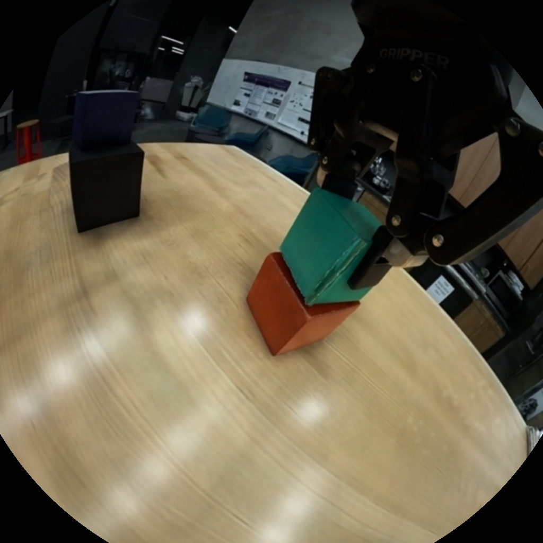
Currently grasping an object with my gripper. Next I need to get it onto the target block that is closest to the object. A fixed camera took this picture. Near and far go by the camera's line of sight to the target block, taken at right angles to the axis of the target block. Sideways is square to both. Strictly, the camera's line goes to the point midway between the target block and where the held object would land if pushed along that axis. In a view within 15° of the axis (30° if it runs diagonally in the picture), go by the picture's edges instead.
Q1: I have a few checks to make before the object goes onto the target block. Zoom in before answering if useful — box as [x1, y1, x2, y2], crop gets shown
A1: [200, 220, 380, 400]
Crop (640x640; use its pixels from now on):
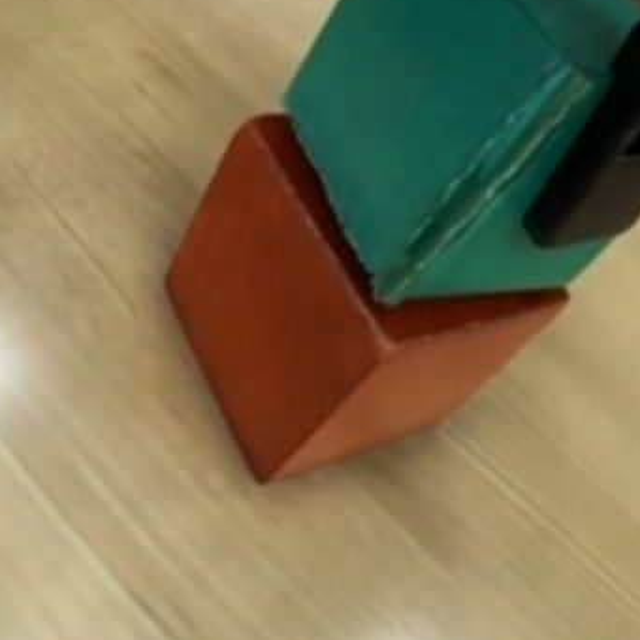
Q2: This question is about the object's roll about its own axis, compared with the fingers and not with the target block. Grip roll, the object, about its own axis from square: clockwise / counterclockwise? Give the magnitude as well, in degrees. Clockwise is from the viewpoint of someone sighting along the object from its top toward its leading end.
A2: 1.6° counterclockwise
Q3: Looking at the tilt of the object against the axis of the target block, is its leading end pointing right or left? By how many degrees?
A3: 1.2° left
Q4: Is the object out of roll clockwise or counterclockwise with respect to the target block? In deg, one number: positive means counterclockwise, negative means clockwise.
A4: -6.3
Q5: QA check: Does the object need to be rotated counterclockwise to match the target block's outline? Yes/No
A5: Yes
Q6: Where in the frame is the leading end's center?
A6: (425, 195)
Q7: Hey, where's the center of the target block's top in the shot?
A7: (418, 207)
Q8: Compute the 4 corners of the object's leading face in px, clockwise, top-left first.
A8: (272, 96), (456, 118), (568, 291), (378, 308)
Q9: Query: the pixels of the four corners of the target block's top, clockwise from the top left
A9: (241, 110), (437, 110), (578, 297), (387, 354)
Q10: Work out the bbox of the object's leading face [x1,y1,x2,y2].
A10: [272, 96, 568, 308]
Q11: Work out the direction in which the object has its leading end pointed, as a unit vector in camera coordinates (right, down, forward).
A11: [-0.39, 0.68, 0.62]
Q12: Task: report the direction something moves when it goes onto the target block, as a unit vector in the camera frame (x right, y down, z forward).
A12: [-0.37, 0.68, 0.63]
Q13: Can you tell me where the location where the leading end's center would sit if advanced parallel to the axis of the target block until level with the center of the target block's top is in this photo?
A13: (418, 205)
